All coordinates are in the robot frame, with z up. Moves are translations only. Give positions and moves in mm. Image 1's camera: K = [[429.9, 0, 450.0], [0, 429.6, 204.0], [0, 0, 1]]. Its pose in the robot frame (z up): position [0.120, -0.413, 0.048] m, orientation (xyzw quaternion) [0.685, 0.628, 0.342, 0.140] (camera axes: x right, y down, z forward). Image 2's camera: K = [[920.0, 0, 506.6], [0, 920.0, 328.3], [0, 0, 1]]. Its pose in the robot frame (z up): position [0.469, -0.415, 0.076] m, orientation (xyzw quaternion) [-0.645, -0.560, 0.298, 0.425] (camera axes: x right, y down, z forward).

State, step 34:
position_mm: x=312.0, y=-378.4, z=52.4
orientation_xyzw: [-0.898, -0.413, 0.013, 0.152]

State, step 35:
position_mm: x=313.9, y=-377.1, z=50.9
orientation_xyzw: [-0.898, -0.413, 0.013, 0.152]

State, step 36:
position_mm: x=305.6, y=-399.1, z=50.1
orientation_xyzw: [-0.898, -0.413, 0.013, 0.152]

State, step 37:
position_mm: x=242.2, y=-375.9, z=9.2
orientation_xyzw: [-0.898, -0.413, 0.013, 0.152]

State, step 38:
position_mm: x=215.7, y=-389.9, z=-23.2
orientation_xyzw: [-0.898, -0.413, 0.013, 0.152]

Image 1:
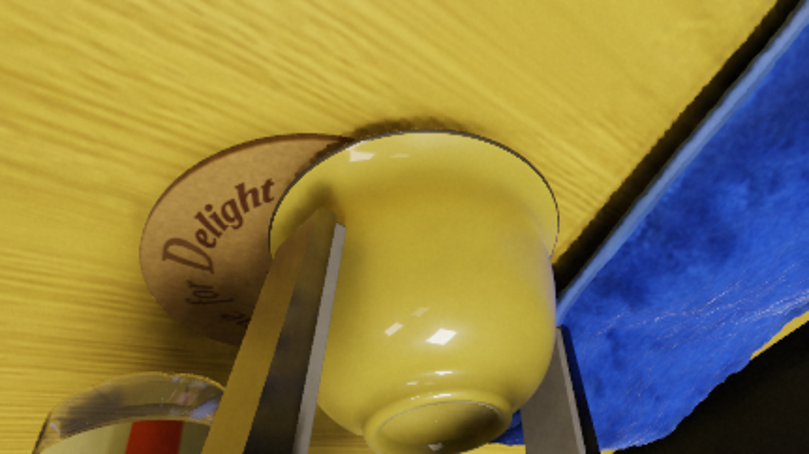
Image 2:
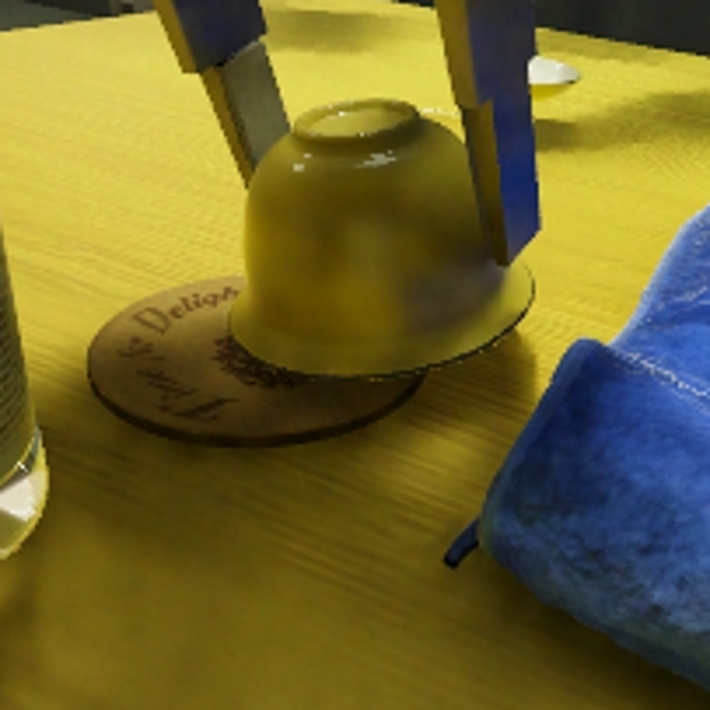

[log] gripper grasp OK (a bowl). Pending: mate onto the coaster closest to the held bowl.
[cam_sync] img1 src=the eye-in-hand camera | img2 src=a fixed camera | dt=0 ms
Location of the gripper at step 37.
x=242.2, y=-375.9, z=9.2
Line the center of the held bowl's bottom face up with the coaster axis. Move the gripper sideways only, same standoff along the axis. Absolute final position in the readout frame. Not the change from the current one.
x=223.5, y=-424.1, z=-23.2
